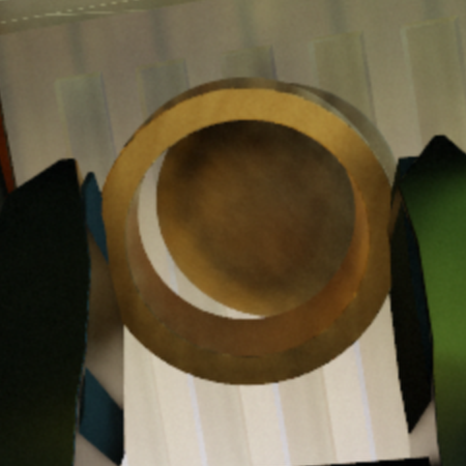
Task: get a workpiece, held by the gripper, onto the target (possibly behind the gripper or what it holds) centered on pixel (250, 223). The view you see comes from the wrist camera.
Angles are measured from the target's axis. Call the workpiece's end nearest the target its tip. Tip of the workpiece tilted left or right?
Left
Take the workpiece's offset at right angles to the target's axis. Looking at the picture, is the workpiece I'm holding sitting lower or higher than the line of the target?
higher
